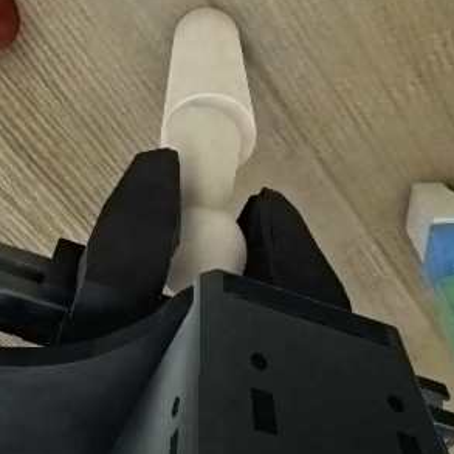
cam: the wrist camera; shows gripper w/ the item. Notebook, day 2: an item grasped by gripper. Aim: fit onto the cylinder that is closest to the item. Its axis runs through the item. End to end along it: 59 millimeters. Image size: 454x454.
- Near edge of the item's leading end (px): (199, 104)
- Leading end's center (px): (200, 140)
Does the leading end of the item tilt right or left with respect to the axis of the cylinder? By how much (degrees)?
0 degrees
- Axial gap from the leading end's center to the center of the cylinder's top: 1.4 mm
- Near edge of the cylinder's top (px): (208, 95)
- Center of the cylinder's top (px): (208, 138)
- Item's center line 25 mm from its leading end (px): (200, 189)
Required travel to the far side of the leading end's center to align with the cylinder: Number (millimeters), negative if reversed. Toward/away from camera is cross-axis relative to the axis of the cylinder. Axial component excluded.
+0.3
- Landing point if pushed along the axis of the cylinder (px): (200, 138)
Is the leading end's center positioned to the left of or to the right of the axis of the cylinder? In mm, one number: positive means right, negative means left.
-2.5
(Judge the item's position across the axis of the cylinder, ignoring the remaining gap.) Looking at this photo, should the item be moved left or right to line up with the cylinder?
It should be moved right.
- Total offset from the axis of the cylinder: 2.5 mm
